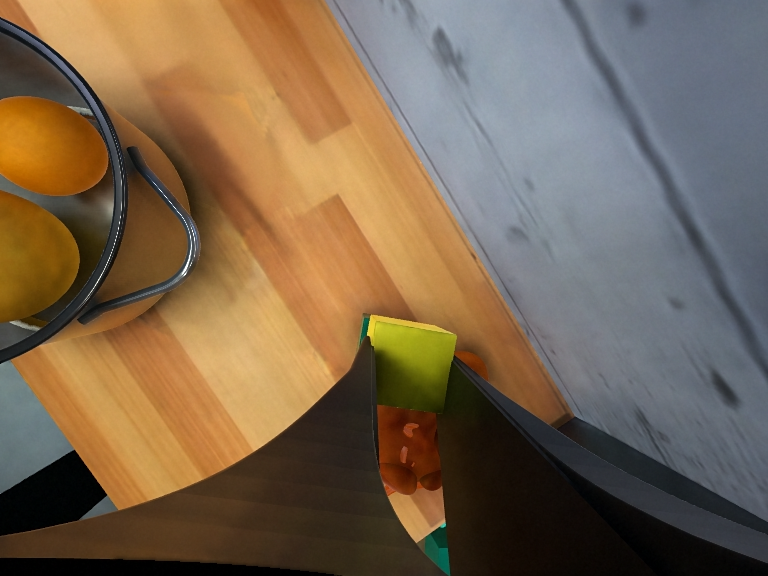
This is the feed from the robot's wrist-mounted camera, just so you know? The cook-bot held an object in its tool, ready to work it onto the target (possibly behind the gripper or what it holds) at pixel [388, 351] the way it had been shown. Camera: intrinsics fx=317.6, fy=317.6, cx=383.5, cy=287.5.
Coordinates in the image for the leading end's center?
[397, 351]
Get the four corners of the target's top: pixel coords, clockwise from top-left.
[363, 317], [421, 326], [412, 384], [353, 376]
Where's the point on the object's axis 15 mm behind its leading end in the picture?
[403, 359]
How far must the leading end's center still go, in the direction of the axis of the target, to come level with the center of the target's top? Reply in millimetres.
Hard to tell when looking along the axis: probably 9 to 26 mm. A look from the side would settle it.
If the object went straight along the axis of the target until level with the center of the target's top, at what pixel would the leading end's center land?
[392, 343]
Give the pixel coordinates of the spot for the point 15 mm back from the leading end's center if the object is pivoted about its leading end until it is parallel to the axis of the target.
[403, 359]
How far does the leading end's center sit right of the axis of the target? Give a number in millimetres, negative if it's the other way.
2.1
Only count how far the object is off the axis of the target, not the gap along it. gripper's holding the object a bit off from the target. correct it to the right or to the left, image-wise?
to the left
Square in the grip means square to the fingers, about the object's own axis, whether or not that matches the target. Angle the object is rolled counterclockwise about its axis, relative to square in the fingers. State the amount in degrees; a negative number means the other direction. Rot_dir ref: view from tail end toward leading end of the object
1
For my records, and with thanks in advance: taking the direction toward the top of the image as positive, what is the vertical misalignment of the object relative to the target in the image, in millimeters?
+3.8 mm
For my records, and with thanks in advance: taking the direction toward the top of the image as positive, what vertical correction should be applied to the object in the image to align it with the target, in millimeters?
-3.8 mm
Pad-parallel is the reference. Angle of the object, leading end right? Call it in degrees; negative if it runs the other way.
0
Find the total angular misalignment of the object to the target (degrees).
1
